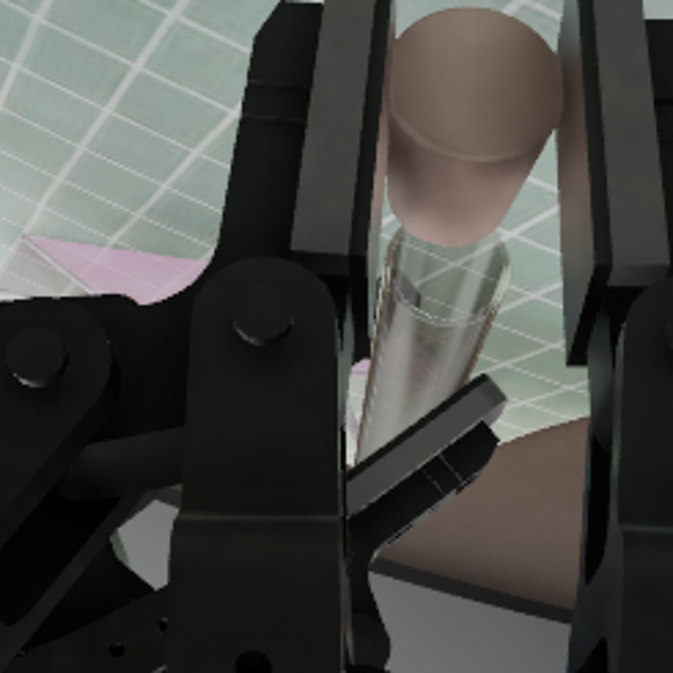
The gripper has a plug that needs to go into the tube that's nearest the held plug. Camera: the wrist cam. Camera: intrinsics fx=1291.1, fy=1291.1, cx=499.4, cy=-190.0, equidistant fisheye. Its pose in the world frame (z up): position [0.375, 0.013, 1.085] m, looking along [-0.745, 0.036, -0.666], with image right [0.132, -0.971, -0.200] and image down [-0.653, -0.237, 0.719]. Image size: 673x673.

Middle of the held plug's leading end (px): (448,191)
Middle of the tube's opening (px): (448,264)
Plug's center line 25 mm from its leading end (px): (472,91)
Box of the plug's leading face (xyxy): [385, 137, 510, 248]
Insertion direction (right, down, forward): [-0.13, 0.65, 0.75]
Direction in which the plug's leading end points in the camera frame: [-0.14, 0.68, 0.72]
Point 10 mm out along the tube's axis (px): (454,240)
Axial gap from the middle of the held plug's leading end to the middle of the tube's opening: 35.8 mm
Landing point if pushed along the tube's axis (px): (425,287)
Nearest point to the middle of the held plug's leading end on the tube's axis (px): (475,165)
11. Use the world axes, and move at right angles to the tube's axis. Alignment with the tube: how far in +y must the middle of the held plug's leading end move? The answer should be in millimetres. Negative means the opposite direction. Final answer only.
-2.5
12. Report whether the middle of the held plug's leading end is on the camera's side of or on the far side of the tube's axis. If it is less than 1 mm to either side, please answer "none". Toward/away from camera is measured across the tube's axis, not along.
Camera's side
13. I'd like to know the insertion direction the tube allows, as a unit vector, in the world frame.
[-1.00, 0.00, -0.01]
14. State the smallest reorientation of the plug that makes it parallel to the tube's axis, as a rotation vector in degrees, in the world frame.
[0, -2, 0]
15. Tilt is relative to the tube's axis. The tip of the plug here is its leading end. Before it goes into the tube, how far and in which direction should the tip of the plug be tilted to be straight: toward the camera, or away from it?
2° away from the camera
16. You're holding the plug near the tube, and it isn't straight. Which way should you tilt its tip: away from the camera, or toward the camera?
away
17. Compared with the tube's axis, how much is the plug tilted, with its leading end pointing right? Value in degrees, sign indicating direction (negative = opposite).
0
